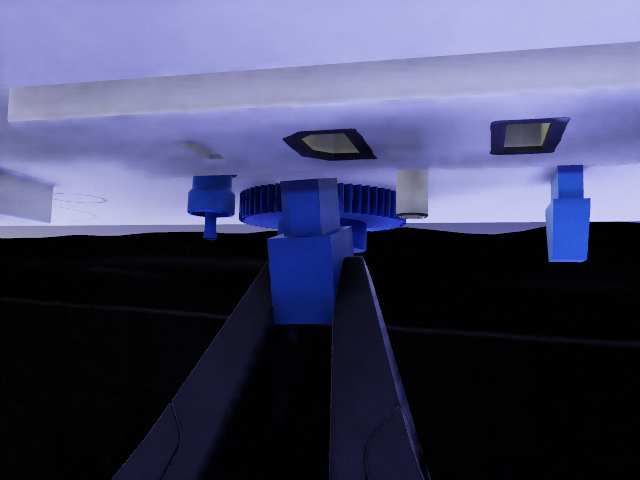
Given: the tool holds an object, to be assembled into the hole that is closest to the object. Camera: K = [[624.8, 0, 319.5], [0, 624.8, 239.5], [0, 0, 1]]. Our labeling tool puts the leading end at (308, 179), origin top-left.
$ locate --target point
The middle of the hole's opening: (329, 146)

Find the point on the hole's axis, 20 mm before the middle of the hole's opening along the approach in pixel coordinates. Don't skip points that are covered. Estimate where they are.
(327, 247)
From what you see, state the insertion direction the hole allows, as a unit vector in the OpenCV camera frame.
[0.03, -0.99, 0.10]
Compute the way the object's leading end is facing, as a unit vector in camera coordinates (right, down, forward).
[-0.07, -0.99, -0.09]
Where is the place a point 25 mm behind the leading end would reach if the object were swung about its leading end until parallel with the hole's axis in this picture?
(304, 306)
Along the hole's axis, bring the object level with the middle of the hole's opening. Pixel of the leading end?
(309, 146)
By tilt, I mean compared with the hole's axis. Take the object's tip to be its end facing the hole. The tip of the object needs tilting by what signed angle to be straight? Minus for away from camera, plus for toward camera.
-11°
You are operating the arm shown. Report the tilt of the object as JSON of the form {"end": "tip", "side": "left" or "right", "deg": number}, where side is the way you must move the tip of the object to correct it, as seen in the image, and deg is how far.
{"end": "tip", "side": "right", "deg": 6}
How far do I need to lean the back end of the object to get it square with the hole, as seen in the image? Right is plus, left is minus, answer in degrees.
-6°
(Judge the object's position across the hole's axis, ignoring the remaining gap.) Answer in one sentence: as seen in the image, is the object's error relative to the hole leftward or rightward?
Its error is leftward.
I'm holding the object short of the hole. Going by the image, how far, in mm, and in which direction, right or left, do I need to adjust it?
4 mm, right
